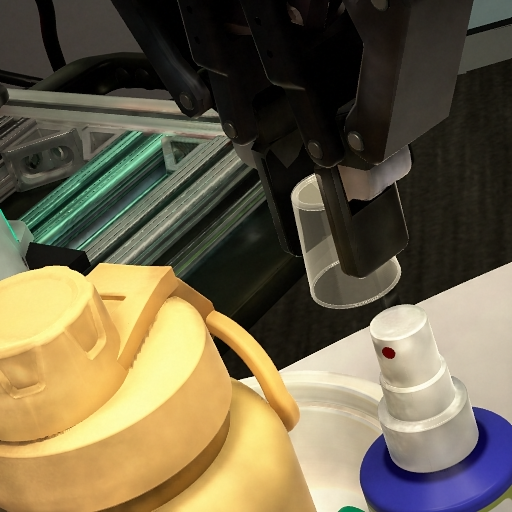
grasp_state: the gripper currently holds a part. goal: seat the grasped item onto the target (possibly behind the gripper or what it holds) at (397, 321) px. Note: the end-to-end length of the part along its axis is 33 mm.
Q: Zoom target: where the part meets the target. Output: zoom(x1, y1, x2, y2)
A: zoom(270, 170, 490, 390)
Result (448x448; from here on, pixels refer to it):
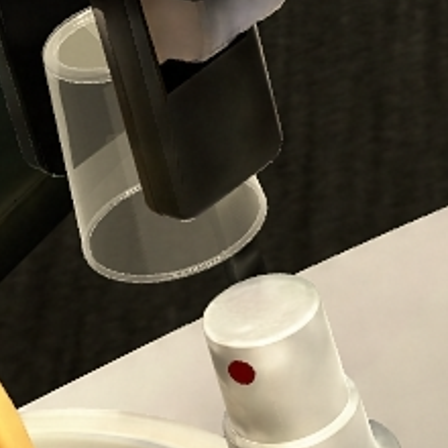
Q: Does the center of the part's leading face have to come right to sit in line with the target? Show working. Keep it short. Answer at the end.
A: Leading end at [174, 226], target at [259, 307]
Gap along the axis ≈ 12.2 mm
Pushed straight on, it lands at [196, 294]
Its miss has a component of 56.7 px left
Scale that way ≈ 6.9 px/mm
Offset = 56.7 / 6.9 = 8.2 mm
=> yes
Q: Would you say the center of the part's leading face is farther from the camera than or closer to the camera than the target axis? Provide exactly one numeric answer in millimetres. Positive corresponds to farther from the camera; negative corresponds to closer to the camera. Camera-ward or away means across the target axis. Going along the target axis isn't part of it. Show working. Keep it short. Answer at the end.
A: Leading end at [174, 226], target at [259, 307]
Gap along the axis ≈ 12.2 mm
Pushed straight on, it lands at [196, 294]
Its miss has a component of 31.2 px farther from the camera
Scale that way ≈ 3.78 px/mm
Offset = 31.2 / 3.78 = 8.3 mm
=> 8.3
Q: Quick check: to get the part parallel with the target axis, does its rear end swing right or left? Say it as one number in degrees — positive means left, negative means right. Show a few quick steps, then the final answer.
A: Leading end at [174, 226]
10 mm back along its center line: [156, 170]
If it were straight, that would be at [156, 169]
The difference has a component of 0.1 px left
At about 7.0 px/mm, that's 0.1 / 7.0 = 0.0 mm
Its rear end leans asin(0.0 / 10) = 0° that way
=> 0
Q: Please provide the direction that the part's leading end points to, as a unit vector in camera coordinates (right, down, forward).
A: [0.29, 0.82, 0.49]
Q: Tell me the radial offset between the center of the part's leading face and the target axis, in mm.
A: 11.7 mm
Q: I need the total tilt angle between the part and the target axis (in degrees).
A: 0 degrees
